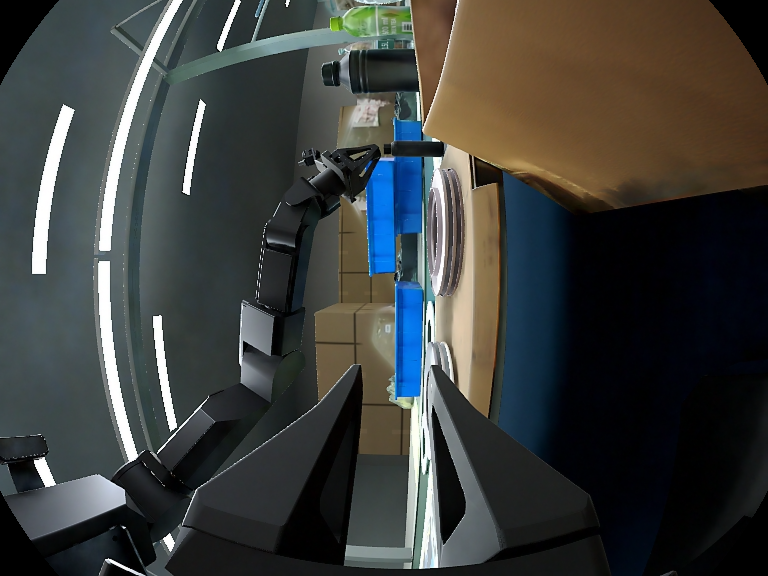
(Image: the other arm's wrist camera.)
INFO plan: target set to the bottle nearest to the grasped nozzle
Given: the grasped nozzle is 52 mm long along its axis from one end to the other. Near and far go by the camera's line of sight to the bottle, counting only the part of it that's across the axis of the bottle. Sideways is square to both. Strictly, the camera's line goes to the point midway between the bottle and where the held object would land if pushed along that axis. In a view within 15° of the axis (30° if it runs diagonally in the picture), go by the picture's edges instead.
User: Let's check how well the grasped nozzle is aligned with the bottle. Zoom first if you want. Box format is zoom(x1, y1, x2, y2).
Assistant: zoom(310, 100, 410, 200)
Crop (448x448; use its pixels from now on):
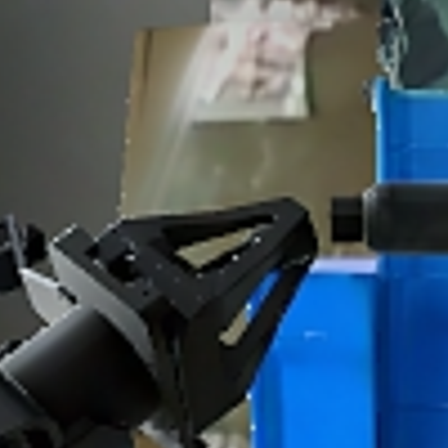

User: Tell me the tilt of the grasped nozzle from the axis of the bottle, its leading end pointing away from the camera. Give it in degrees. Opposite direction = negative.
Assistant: 19

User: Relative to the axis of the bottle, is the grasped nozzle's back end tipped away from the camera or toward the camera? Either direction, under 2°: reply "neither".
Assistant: toward

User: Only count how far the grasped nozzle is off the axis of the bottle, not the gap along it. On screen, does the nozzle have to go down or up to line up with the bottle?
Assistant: Up

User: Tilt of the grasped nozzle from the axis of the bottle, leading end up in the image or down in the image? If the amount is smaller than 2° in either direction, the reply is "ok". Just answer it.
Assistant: up

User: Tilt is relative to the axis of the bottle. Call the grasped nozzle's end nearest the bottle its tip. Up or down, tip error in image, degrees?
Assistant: Up 20°

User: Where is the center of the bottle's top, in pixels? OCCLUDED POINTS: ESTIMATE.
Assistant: x=330, y=219

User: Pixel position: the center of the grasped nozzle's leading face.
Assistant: x=306, y=227

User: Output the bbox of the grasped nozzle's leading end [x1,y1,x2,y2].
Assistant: [292, 200, 319, 254]

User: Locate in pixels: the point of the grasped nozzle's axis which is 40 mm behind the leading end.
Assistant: x=221, y=262

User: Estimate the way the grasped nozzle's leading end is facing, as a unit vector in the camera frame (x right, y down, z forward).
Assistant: [0.89, -0.44, 0.08]

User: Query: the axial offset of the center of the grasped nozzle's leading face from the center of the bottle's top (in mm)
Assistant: 11.3 mm

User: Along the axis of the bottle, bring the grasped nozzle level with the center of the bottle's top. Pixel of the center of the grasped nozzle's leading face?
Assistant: x=332, y=227

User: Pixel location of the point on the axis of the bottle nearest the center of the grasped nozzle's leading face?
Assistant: x=303, y=220
